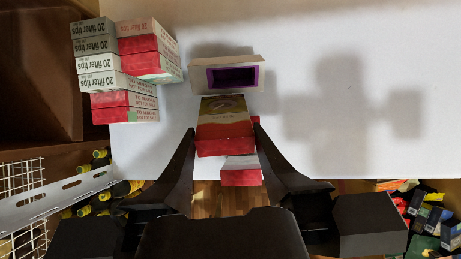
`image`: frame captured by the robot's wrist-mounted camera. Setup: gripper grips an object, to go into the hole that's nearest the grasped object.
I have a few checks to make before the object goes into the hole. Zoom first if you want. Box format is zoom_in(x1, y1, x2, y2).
zoom_in(130, 30, 270, 170)
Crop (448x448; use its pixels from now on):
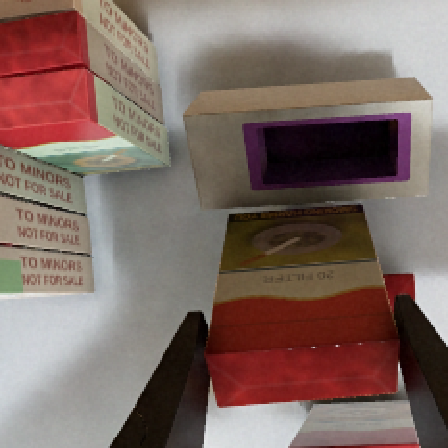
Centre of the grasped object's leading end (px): [297, 232]
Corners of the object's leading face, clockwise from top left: [227, 213], [362, 202], [363, 249], [236, 259]
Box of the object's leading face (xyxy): [227, 202, 363, 259]
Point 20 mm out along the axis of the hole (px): [329, 168]
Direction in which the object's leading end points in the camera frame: [-0.06, -0.61, 0.79]

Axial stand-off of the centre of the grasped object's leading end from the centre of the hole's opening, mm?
Unclear at this size: about 0 to 15 mm. A closer look would settle it.
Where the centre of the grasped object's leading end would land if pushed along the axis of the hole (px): [298, 221]

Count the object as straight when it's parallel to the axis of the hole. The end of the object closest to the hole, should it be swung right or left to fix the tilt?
It should be swung right.

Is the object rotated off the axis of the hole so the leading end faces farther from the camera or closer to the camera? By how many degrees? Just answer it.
4° closer

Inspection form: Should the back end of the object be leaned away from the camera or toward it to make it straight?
The back end should be leaned 4° toward the camera.

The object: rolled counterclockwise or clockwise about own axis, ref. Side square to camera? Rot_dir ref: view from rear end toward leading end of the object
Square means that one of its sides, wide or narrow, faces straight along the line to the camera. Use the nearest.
Counterclockwise

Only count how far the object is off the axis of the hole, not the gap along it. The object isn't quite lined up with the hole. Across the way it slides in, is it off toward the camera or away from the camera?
away

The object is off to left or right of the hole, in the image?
Left

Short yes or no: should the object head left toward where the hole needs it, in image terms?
No
